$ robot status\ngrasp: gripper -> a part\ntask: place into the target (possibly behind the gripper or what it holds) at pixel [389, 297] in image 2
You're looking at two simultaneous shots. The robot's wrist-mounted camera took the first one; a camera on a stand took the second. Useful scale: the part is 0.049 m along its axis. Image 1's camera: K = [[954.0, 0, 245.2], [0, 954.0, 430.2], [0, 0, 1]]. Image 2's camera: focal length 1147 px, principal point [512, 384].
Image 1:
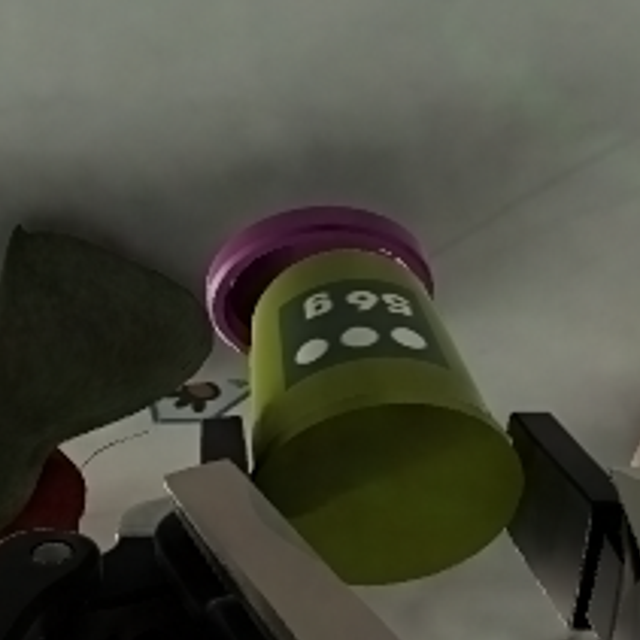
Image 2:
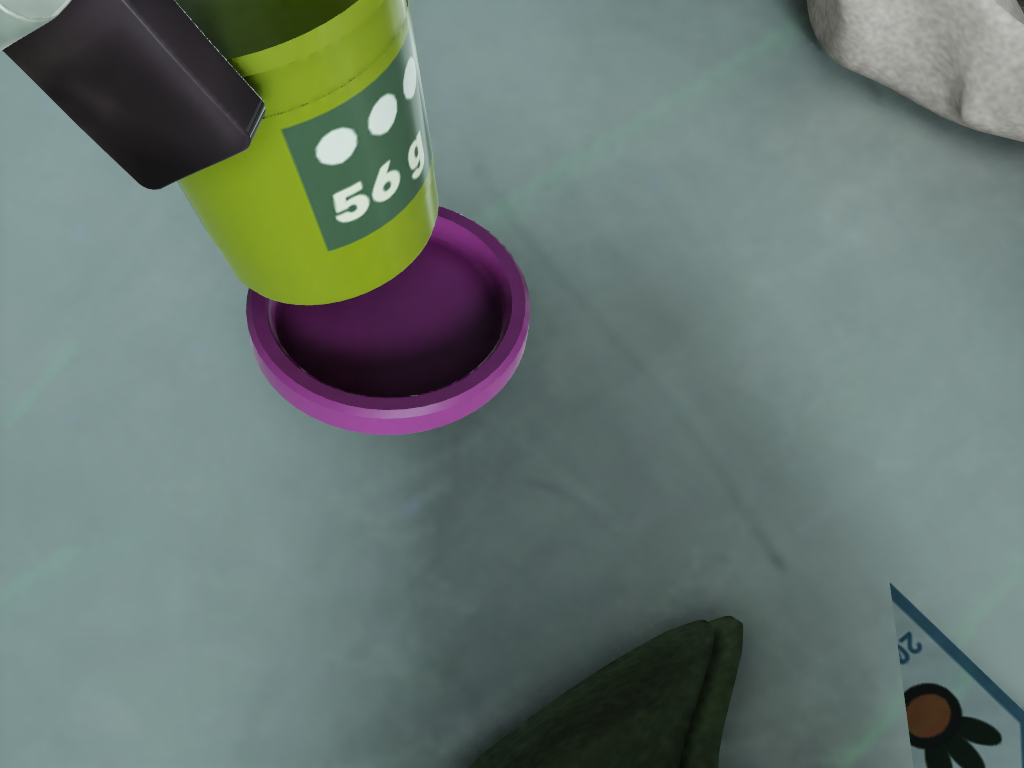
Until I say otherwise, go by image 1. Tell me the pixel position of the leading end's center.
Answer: [340, 322]

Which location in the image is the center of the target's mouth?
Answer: [320, 306]

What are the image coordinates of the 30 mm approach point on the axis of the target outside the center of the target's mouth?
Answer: [330, 421]

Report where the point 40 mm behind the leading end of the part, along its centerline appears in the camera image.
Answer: [366, 464]

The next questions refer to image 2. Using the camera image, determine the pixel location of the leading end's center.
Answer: [333, 227]

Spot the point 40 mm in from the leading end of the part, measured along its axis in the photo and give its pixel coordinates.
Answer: [255, 26]

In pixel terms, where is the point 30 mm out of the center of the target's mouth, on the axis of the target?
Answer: [387, 175]

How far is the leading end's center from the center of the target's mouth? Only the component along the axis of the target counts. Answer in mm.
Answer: 12 mm

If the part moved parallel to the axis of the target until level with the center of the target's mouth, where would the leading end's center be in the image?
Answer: [337, 274]

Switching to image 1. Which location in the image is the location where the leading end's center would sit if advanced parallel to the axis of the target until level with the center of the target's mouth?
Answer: [336, 275]

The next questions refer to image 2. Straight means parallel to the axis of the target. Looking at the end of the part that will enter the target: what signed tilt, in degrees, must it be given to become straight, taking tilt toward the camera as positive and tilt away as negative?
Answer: -5°

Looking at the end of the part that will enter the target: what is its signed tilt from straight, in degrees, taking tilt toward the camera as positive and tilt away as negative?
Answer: 5°

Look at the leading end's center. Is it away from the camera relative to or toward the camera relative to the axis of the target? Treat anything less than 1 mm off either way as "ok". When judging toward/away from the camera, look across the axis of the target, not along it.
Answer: away

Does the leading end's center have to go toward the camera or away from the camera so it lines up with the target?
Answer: toward

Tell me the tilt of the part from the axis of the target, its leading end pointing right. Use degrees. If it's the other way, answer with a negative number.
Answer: 13

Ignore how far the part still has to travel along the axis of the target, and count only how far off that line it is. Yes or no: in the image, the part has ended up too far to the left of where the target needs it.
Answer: Yes

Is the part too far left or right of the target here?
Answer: left

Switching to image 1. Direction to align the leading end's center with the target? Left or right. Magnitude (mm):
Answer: left, 4 mm

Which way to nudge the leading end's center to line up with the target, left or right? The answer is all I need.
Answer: left
